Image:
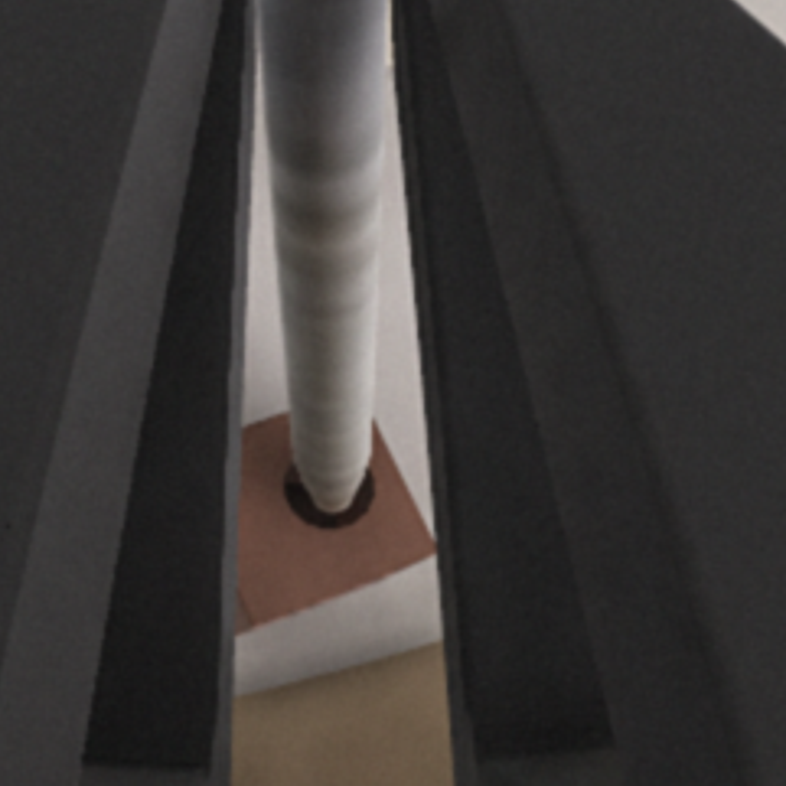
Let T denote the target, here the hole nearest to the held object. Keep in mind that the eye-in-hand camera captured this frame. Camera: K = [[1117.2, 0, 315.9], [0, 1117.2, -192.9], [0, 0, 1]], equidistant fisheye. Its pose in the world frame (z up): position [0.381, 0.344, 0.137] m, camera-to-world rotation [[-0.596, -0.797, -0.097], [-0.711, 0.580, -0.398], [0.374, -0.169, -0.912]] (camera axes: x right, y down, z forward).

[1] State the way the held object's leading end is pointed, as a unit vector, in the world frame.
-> [-0.73, 0.26, -0.63]
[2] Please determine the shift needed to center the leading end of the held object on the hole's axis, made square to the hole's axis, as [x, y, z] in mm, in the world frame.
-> [1.0, -1.2, -1.0]
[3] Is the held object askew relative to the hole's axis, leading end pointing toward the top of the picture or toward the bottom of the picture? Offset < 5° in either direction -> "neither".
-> Down
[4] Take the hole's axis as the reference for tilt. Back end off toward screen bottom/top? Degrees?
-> Toward screen top, 11°
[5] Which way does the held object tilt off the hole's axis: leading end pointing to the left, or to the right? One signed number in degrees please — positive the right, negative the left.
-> 10
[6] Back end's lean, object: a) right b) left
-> b
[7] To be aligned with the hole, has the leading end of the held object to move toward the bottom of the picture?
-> No
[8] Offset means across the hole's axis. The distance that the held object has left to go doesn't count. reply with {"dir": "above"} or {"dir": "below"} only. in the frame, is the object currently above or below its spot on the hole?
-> {"dir": "below"}
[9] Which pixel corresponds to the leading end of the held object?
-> (332,497)
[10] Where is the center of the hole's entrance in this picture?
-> (329,486)
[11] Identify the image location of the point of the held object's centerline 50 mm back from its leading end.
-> (329,320)
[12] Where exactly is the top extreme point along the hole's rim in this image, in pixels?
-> (329,443)
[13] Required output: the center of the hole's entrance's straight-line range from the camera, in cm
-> 16.5 cm
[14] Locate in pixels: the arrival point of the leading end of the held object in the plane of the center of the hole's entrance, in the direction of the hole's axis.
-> (330,498)
